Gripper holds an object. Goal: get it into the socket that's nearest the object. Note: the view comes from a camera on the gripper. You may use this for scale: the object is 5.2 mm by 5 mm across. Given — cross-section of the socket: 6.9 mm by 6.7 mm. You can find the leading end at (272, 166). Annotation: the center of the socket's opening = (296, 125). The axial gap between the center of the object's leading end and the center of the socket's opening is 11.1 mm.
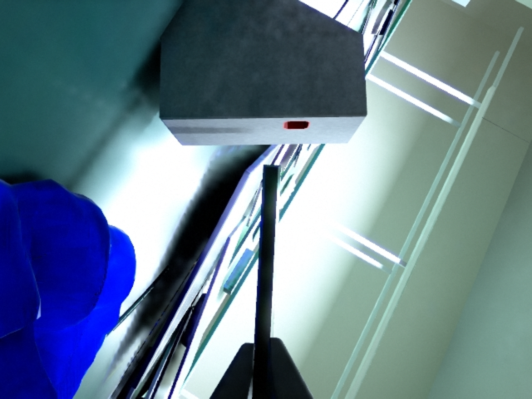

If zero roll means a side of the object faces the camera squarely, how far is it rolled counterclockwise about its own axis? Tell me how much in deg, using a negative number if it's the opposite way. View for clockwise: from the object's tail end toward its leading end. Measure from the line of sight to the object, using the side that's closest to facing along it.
2

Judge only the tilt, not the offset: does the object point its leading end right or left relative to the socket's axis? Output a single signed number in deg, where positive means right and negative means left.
4

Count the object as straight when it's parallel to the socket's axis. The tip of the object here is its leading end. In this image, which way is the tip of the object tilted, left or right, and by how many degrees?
Right, 4 degrees

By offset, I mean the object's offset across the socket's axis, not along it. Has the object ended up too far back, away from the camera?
Yes

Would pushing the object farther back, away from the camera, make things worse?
Yes

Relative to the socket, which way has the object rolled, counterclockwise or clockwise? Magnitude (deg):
Counterclockwise, 2 degrees

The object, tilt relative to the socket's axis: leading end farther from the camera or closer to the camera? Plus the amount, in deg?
0 degrees

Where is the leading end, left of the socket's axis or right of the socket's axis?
Left

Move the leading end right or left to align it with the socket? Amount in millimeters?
Right, 7.2 mm
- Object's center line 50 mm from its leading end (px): (263, 342)
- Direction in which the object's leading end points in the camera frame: [0.05, -0.99, 0.14]
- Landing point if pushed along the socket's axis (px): (271, 129)
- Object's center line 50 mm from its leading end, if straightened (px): (274, 342)
